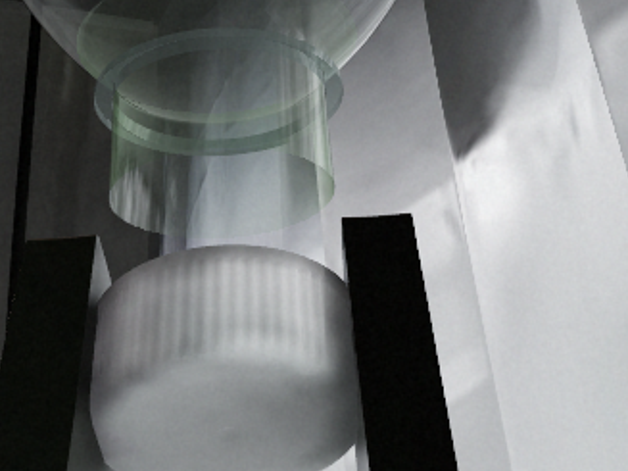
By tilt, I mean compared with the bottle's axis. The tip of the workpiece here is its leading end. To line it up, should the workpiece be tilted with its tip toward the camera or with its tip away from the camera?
Tilt it 16° with its tip toward the camera.
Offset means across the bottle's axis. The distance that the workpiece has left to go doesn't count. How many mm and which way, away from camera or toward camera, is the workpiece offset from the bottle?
4 mm away from the camera.
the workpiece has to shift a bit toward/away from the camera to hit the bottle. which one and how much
toward, 4 mm
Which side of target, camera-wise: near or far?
Far.
